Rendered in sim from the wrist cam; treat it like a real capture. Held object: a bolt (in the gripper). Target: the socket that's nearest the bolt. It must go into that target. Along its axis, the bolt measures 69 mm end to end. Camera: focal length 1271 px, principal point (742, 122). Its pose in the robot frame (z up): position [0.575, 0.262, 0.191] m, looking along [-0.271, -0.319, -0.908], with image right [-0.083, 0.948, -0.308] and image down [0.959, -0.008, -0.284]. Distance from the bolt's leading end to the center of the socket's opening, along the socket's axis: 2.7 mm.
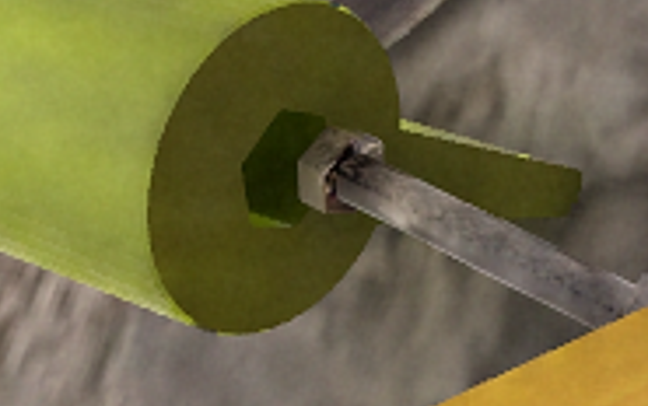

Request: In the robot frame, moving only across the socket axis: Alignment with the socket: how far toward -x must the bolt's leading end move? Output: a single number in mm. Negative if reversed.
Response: -2

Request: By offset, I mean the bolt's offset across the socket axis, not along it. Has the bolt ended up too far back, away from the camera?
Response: Yes

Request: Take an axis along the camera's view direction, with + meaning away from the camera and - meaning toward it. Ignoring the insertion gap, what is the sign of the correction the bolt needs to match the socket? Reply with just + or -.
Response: -

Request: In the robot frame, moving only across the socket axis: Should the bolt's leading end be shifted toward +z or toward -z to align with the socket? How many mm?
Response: 3 mm +z

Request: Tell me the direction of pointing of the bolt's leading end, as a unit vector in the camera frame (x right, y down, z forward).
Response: [-0.86, -0.35, 0.38]

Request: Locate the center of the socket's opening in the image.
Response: (288, 169)

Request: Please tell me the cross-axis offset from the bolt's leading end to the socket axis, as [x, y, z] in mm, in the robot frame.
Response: [2.1, -0.5, 3.2]

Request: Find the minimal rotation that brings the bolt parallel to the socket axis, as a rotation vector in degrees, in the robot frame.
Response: [1, 0, 8]

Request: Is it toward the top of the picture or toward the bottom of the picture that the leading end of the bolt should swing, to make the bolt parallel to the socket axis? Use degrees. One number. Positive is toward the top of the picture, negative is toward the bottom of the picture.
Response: -8

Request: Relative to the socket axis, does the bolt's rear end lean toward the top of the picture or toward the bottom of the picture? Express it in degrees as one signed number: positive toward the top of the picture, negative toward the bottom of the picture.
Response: -8

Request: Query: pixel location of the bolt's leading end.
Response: (329, 164)

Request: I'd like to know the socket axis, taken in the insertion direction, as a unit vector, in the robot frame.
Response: [-0.25, -0.97, 0.00]

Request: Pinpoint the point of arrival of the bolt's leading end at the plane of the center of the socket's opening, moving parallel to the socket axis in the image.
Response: (312, 159)
